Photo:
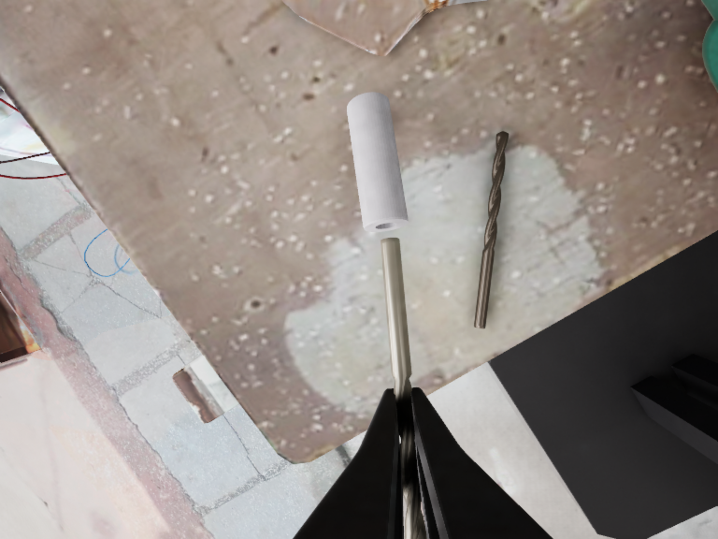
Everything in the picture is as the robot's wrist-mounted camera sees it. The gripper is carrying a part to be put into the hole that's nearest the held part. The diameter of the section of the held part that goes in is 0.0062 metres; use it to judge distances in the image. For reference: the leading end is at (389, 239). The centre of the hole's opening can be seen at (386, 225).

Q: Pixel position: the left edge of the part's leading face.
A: (380, 240)
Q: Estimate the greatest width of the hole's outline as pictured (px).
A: 22
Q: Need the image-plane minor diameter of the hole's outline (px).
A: 5
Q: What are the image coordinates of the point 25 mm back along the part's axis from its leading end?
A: (396, 318)
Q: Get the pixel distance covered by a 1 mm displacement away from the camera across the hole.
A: 0.7
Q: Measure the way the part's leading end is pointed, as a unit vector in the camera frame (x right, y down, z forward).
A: [-0.07, -0.98, 0.17]
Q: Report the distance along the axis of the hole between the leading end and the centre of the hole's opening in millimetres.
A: 6 mm
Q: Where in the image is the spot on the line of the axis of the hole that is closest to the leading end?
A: (388, 242)
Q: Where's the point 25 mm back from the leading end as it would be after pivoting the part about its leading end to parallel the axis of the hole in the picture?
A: (401, 318)
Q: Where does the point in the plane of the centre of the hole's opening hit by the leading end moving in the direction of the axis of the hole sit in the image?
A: (387, 222)
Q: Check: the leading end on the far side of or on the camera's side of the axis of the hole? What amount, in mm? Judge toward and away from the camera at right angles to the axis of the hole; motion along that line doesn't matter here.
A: 4 mm to the camera's side
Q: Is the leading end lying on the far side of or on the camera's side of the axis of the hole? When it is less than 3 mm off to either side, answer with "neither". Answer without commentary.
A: camera's side
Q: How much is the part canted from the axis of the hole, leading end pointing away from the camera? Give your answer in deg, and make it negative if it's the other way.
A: +2.5
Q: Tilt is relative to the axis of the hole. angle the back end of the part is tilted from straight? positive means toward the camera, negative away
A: +2.5°
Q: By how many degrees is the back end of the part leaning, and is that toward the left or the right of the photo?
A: 3.4°, toward the left.
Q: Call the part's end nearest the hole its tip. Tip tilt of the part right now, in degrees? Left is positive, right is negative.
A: -3.4°
